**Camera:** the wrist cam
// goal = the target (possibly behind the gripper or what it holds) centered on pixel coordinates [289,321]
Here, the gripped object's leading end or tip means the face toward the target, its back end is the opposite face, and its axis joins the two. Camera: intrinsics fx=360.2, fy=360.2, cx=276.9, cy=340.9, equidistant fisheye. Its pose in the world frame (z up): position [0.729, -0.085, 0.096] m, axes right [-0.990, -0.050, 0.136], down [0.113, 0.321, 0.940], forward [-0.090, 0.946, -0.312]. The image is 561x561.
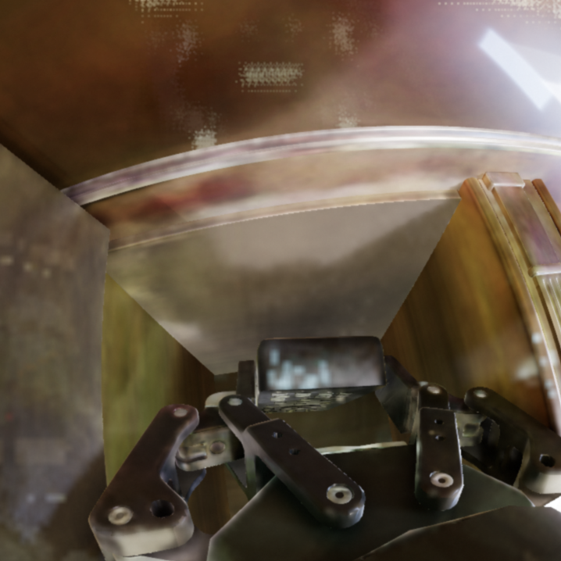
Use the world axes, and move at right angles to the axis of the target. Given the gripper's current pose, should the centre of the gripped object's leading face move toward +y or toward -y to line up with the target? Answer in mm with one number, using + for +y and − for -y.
+14

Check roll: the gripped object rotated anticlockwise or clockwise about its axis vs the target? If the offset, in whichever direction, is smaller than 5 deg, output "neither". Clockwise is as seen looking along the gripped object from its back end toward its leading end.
clockwise

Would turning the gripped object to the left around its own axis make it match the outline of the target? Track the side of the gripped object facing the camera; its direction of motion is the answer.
yes

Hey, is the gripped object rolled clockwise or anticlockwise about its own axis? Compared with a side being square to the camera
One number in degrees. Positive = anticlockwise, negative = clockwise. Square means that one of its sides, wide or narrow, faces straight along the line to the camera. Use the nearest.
-8

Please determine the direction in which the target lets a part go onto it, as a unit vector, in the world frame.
[0.00, 0.00, -1.00]

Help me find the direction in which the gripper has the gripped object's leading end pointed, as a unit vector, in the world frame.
[-0.09, -0.06, -0.99]

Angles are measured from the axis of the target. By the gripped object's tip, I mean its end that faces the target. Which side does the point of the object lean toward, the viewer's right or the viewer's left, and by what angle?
The viewer's right, 6°

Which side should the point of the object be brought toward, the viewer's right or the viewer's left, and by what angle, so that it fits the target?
The viewer's left, 6°

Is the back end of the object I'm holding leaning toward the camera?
No.

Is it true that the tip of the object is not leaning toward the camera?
No

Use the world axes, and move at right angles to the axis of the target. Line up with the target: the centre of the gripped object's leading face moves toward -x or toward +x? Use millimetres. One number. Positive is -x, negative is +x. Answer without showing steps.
-2

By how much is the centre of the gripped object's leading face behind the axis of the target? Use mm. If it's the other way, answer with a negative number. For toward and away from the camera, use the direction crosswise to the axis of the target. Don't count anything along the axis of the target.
-14

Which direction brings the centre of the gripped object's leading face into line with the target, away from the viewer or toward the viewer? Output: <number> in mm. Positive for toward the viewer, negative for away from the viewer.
-14
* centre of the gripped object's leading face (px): [302, 365]
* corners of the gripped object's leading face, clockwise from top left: [259, 336], [381, 333], [325, 380], [256, 383]
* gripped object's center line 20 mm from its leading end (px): [304, 397]
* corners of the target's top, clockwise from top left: [87, 255], [463, 197], [374, 350], [214, 375]
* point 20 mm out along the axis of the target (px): [293, 349]
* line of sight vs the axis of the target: 69 deg
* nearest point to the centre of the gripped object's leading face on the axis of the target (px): [297, 371]
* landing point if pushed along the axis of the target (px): [294, 312]
